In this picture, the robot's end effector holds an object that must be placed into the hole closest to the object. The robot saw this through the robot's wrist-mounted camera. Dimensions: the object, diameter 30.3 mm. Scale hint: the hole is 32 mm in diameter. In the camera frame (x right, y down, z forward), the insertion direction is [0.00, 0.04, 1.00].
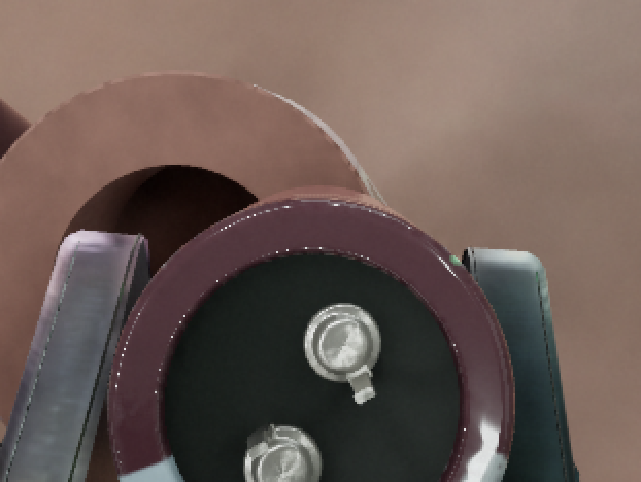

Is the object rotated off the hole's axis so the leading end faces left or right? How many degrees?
Left, 1.8 degrees

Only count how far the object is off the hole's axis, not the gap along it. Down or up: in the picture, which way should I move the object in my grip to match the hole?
up

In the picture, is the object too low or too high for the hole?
It's too low in the picture.

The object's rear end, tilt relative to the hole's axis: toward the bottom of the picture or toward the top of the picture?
Up

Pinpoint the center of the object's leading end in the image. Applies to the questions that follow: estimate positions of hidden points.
(319, 310)

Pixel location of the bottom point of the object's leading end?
(318, 438)

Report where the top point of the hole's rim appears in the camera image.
(174, 164)

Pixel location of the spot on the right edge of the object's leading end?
(443, 309)

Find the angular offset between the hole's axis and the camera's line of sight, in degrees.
14.7 degrees

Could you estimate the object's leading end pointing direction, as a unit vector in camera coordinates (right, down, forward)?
[-0.03, 0.08, 1.00]

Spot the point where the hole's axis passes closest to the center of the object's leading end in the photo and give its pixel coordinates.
(159, 299)

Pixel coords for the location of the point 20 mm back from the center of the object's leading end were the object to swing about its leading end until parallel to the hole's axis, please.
(310, 350)

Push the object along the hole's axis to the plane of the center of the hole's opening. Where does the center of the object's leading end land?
(321, 297)
